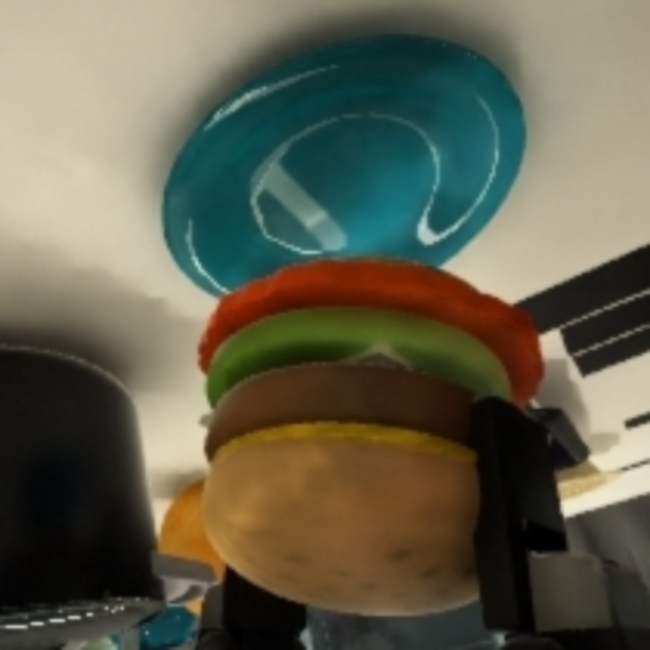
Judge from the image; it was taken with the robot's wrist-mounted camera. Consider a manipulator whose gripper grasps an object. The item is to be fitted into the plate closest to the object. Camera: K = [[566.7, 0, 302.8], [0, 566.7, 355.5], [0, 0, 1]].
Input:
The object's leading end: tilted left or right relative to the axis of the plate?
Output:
Right
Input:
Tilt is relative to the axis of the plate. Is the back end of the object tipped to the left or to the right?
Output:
left
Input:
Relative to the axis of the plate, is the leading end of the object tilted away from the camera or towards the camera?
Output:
Away
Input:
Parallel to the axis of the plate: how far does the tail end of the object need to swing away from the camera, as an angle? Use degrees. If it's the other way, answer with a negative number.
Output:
9
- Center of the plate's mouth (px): [344, 219]
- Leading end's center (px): [377, 329]
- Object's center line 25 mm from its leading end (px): [371, 420]
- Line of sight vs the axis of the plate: 52°
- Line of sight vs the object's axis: 57°
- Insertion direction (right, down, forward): [-0.23, -0.87, 0.44]
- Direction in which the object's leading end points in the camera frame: [0.12, -0.86, 0.50]
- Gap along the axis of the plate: 35 mm
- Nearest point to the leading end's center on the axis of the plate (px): [380, 326]
